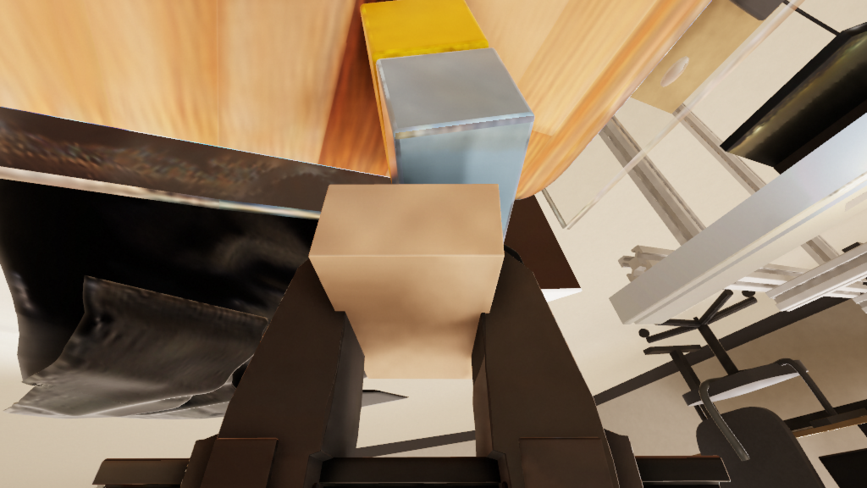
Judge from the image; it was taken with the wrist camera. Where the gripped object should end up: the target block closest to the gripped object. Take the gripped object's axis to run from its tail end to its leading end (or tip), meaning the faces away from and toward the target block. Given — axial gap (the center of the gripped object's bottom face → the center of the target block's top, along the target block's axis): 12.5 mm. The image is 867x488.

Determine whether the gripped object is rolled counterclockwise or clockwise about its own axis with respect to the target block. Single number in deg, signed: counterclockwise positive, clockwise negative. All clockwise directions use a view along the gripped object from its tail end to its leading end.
0
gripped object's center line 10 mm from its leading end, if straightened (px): (427, 313)
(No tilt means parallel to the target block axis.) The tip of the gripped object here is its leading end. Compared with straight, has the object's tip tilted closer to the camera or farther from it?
Farther from the camera.
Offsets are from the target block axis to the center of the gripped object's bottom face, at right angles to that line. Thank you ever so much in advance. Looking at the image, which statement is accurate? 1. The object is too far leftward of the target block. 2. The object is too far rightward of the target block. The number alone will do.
1
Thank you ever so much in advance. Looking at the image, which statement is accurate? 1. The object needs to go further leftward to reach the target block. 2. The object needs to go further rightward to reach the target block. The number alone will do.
2
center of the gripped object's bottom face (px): (419, 275)
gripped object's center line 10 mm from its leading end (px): (418, 314)
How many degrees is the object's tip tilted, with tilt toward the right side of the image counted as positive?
12°
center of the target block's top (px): (459, 223)
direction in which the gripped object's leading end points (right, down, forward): [0.01, -0.80, 0.59]
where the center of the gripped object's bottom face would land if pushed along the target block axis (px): (411, 234)
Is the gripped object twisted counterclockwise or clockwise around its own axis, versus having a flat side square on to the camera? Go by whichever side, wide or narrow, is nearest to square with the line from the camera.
counterclockwise
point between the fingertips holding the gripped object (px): (418, 275)
